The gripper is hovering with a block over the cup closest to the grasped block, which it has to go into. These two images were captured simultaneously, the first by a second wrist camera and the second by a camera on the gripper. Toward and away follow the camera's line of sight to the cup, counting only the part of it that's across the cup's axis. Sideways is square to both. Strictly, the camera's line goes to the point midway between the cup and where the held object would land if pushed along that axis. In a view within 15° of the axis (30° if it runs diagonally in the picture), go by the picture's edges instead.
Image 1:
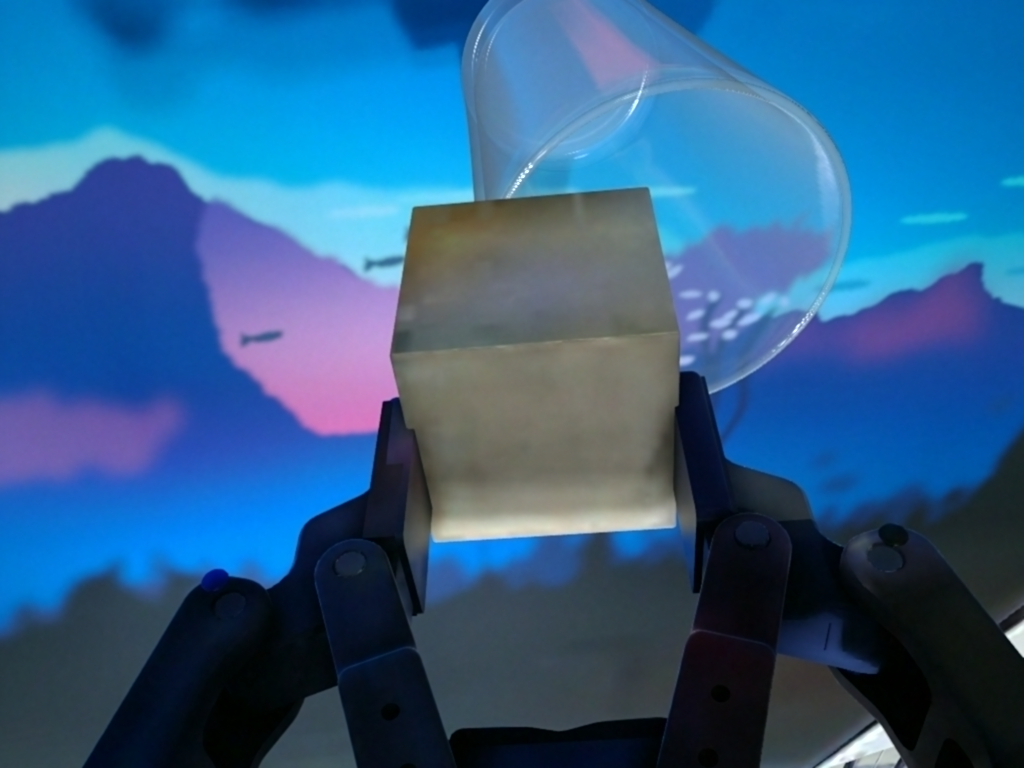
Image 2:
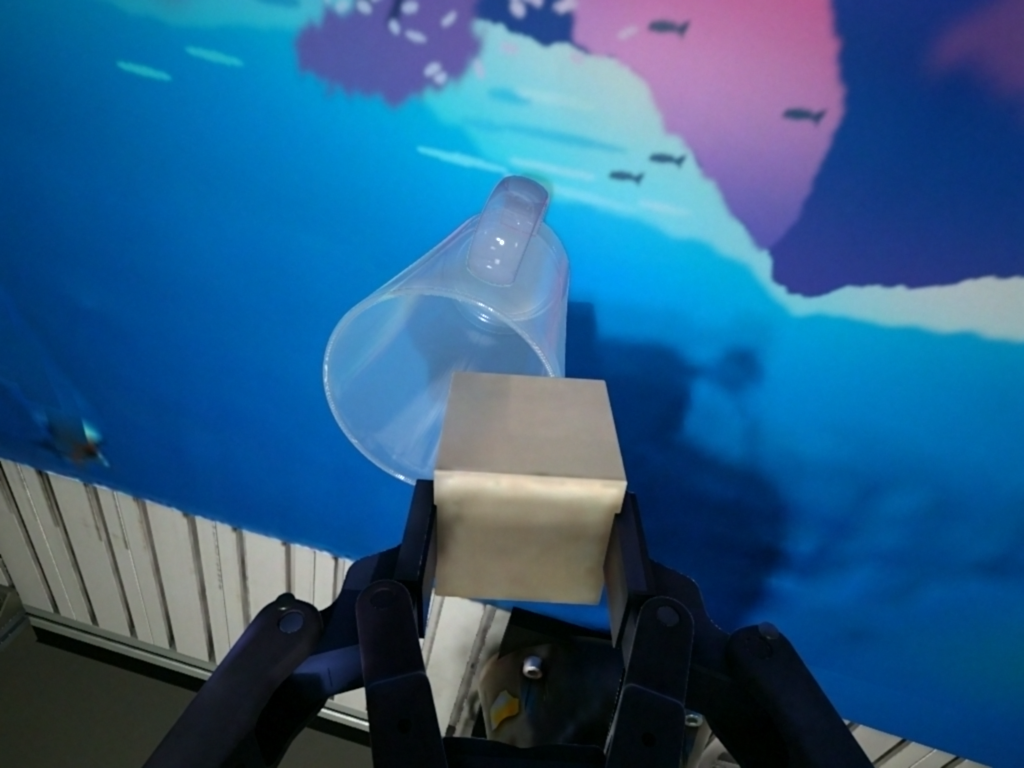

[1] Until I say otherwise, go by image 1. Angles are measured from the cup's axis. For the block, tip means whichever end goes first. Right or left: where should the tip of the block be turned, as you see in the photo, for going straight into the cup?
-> left
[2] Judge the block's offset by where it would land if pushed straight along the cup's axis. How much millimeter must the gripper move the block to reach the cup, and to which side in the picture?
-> 30.0 mm to the right
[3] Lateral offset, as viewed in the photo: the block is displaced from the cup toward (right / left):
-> Left
